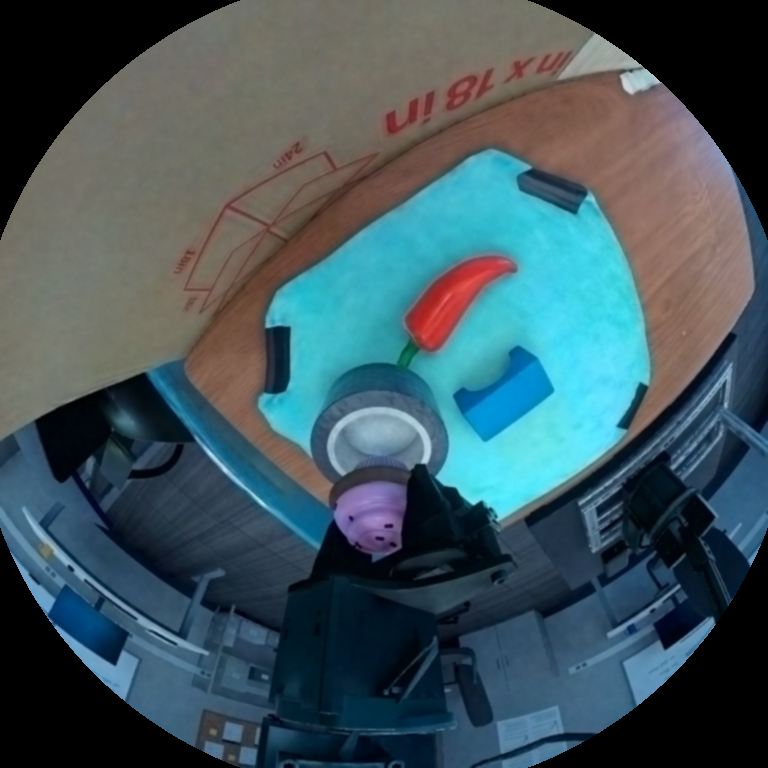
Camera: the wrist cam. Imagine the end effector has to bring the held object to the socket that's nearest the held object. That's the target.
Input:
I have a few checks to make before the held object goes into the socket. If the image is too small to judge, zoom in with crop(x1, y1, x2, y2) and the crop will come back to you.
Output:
crop(330, 380, 550, 600)
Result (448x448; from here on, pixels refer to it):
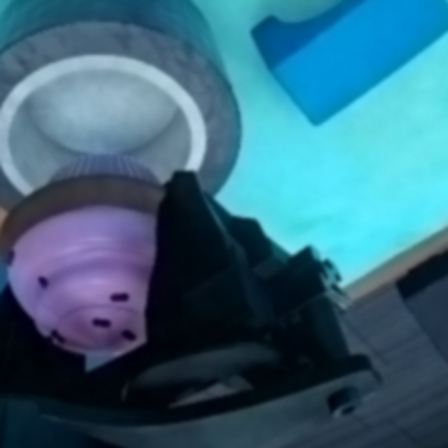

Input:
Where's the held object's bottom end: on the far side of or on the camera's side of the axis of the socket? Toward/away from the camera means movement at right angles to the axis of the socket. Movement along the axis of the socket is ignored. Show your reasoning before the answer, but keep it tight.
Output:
Leading end at (104, 193), socket at (100, 147)
Gap along the axis ≈ 15.4 mm
Pushed straight in, it lands at (104, 158)
Its miss has a component of 10.2 px away from the camera
Scale that way ≈ 2.63 px/mm
Offset = 10.2 / 2.63 = 3.9 mm
So: far side
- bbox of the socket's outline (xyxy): [8, 68, 191, 213]
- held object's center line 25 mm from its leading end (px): (104, 261)
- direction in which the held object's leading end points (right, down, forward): [-0.01, -0.40, 0.92]
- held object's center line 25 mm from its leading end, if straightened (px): (103, 262)
